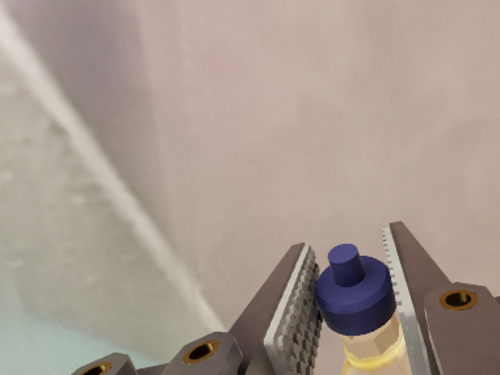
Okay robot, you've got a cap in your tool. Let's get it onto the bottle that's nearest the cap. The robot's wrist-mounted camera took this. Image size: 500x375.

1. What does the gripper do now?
Tilt the cap's top 5.7° to the left and 14.1° further from the camera, pivoting on its leading end. Then slide it straight on.
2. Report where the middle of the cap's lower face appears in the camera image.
(359, 304)
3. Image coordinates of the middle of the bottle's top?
(365, 321)
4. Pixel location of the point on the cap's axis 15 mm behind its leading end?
(348, 270)
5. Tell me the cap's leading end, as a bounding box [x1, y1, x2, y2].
[322, 278, 397, 336]
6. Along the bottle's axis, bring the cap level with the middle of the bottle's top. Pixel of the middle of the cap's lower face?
(367, 320)
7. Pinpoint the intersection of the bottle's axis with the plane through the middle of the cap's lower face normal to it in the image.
(358, 306)
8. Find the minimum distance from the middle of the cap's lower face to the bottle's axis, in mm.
0.7 mm
